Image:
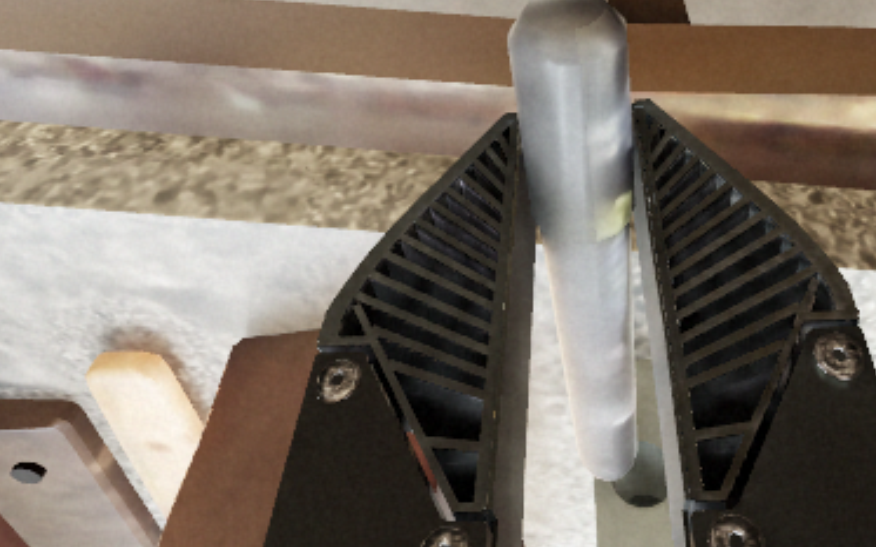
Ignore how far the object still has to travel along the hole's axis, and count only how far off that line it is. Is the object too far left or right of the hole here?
left
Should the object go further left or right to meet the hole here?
right
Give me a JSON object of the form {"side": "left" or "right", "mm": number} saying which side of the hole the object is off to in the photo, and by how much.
{"side": "left", "mm": 8.8}
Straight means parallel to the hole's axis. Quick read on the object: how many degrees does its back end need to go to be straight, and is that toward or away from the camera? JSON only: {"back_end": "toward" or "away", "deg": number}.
{"back_end": "away", "deg": 4}
